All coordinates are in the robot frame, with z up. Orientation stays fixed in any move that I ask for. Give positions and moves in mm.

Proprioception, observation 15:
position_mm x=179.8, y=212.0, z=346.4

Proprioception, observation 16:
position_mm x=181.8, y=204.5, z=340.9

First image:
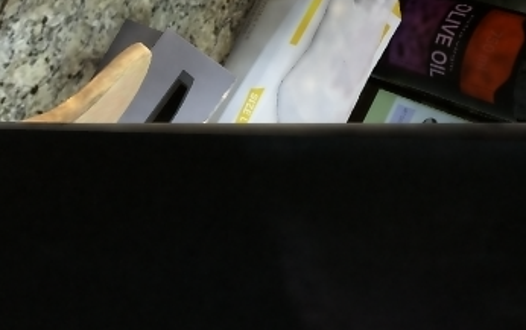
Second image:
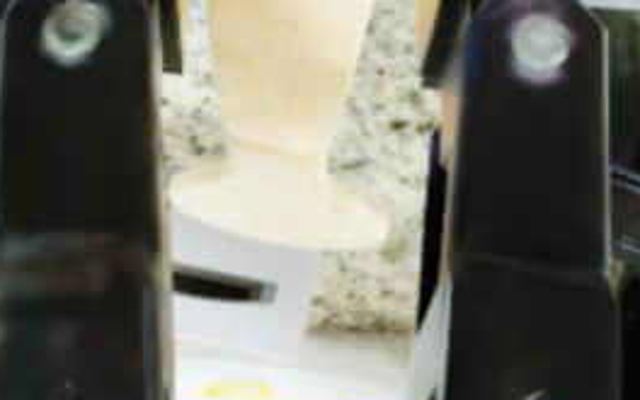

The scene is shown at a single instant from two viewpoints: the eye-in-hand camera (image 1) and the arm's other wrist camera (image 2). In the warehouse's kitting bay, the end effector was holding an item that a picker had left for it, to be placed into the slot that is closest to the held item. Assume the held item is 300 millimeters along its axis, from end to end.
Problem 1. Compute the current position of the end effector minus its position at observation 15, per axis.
x=2.0, y=-7.5, z=-5.5
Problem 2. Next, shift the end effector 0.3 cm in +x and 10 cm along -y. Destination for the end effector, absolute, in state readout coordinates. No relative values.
x=184.8, y=104.5, z=340.9
